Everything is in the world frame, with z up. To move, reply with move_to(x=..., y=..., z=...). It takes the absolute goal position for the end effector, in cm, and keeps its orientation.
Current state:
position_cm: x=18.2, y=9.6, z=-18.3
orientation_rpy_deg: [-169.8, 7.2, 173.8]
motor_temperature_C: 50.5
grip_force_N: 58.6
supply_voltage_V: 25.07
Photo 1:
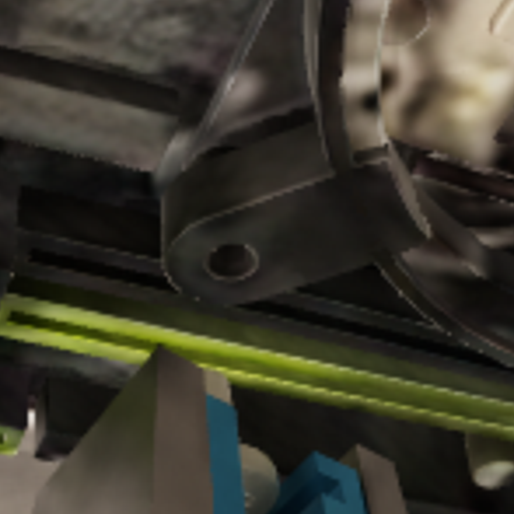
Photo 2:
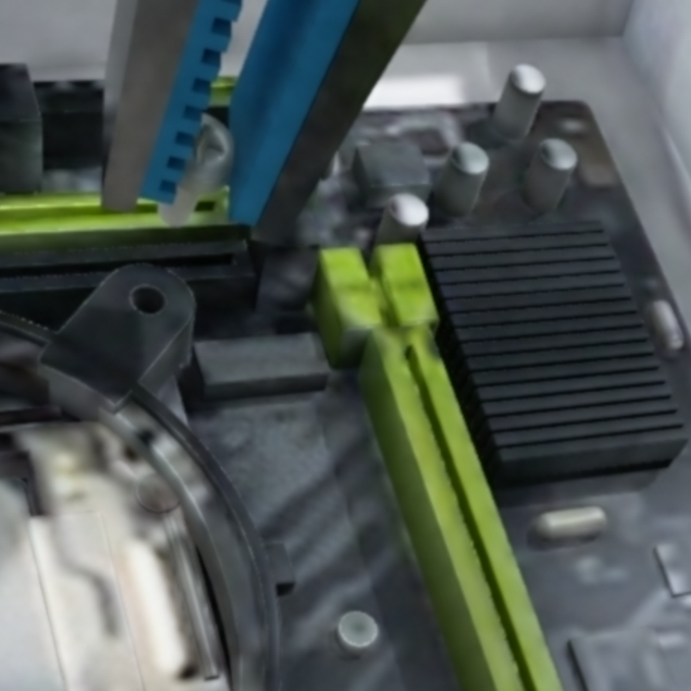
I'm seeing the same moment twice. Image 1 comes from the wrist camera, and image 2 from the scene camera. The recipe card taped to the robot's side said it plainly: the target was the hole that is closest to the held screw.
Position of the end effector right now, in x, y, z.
x=18.2, y=9.6, z=-18.3
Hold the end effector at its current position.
move_to(x=18.2, y=9.6, z=-18.3)
